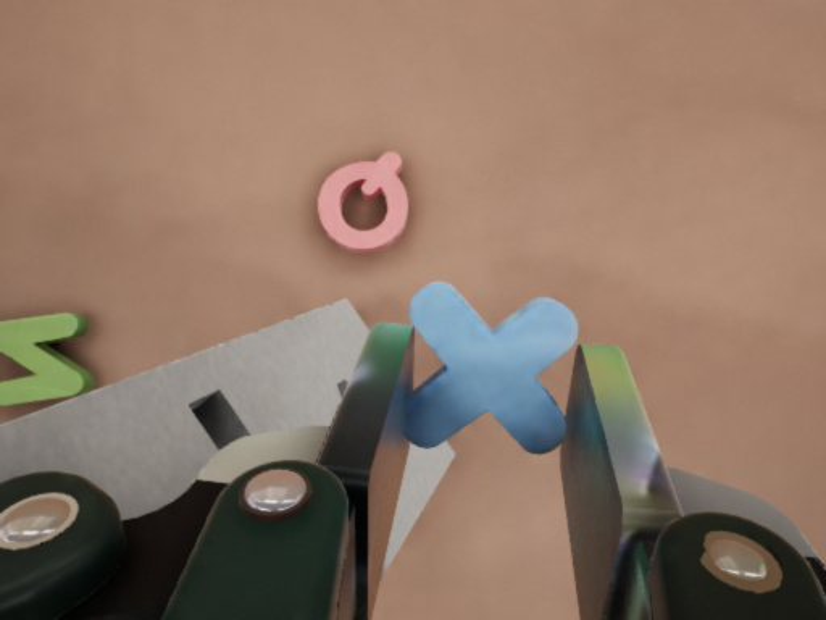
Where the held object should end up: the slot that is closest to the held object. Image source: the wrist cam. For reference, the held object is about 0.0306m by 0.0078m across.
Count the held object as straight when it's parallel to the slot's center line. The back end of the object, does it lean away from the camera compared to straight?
Yes
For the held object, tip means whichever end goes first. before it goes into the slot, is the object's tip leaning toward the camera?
yes
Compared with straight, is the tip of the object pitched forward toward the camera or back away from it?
The tip is pitched forward toward the camera.
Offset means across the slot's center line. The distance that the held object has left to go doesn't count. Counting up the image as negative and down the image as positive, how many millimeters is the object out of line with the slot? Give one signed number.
+9.4 mm
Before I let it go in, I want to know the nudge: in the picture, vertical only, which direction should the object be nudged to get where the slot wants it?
Up
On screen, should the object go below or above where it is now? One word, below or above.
above
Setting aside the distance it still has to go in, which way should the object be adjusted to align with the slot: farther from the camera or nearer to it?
Farther
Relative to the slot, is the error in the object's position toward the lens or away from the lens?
Toward the lens
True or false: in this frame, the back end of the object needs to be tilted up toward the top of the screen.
False
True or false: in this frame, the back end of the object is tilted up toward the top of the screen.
True
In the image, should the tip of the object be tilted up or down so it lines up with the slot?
up
